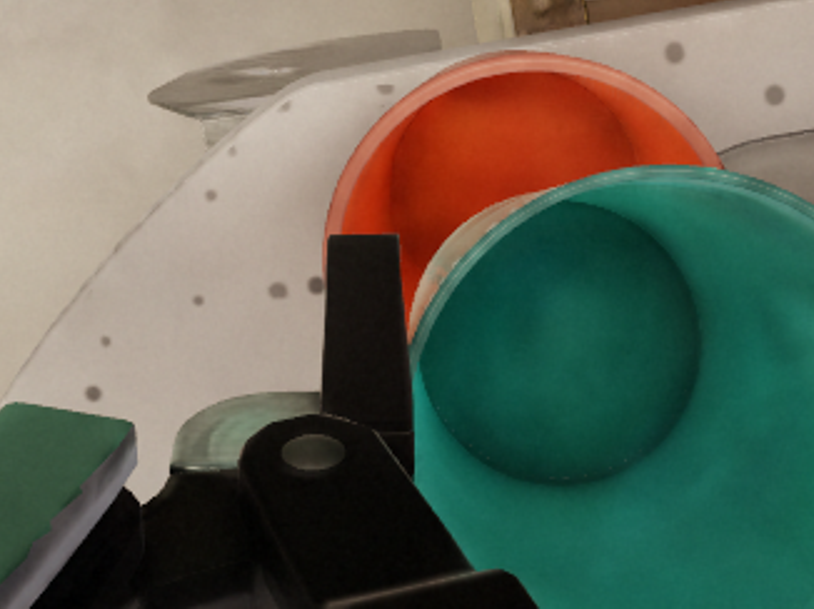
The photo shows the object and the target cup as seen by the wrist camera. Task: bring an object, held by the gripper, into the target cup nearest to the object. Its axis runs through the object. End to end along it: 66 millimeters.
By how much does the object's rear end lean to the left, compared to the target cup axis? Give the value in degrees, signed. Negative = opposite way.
-7
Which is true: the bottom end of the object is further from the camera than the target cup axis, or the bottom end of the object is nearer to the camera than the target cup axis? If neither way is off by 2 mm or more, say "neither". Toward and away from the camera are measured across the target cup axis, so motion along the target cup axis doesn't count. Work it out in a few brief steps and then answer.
Leading end at (555, 339), target cup at (533, 263)
Gap along the axis ≈ 24.4 mm
Pushed straight in, it lands at (540, 279)
Its miss has a component of 17.6 px further from the camera
Scale that way ≈ 6.99 px/mm
Offset = 17.6 / 6.99 = 2.5 mm
Answer: further
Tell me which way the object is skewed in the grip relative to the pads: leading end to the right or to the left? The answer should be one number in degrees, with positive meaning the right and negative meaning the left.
-2
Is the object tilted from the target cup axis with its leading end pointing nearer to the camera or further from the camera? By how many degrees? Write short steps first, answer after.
Leading end at (555, 339)
50 mm back along its center line: (636, 411)
If it were straight, that would be at (601, 517)
The difference has a component of 90.8 px nearer to the camera
At about 9.96 px/mm, that's 90.8 / 9.96 = 9.1 mm
Its rear end leans asin(9.1 / 50) = 10° that way, so its leading end points further from the camera
Answer: further, 10°
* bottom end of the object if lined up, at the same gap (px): (548, 321)
